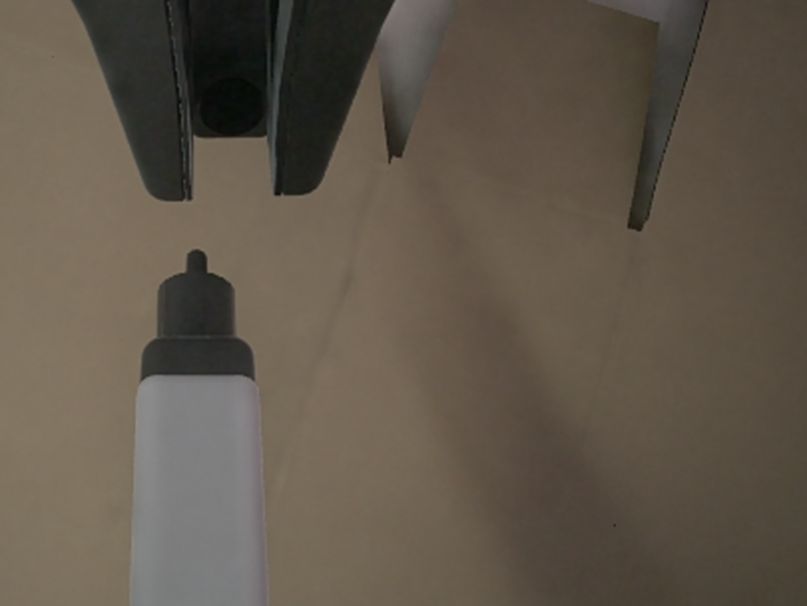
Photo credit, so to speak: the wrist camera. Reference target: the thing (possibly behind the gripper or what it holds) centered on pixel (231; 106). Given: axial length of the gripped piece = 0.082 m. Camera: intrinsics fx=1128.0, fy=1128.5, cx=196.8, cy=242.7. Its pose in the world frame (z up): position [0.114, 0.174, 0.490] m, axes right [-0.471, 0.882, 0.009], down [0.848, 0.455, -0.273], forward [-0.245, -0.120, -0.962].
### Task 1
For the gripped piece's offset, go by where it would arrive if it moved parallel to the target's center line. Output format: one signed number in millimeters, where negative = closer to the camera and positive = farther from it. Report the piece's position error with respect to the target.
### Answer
3.5

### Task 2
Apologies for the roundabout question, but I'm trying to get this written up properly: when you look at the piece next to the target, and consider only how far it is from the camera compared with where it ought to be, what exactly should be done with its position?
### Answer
Move it closer to the camera

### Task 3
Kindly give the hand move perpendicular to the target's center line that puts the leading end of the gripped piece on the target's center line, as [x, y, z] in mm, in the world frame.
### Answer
[-3.1, 3.6, 3.5]

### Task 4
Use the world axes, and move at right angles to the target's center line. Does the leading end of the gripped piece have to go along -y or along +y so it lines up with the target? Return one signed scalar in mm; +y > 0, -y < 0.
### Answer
3.6

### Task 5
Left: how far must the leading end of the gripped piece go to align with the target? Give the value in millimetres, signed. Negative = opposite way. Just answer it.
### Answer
-4.7

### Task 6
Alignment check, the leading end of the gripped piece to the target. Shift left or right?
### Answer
right

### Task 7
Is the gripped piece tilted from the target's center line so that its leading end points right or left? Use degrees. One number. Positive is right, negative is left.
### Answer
0

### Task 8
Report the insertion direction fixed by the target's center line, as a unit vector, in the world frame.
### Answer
[-0.84, -0.45, -0.29]

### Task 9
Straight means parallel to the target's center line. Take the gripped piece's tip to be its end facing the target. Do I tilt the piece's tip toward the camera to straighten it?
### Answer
Yes.

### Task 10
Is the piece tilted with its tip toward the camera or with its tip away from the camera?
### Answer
It's tilted 7° with its tip away from the camera.

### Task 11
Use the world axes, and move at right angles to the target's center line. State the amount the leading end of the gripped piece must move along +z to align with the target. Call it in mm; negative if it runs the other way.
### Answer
3.5

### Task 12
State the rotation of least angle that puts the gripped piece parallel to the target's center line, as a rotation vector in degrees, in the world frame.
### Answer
[-3, 6, 0]

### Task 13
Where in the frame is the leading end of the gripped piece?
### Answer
(196, 251)

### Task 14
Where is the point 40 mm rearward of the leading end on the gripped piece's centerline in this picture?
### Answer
(198, 557)

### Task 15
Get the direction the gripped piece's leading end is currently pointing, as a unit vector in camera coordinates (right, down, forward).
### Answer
[-0.01, -0.77, 0.64]

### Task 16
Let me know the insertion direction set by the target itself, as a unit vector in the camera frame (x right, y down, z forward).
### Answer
[0.00, -0.84, 0.54]

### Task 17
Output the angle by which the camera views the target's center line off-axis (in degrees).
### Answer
50°

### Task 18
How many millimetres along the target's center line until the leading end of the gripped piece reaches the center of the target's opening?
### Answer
20.2 mm

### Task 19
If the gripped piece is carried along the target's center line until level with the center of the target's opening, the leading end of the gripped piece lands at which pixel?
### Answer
(196, 123)

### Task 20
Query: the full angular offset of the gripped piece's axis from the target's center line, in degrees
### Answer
7°
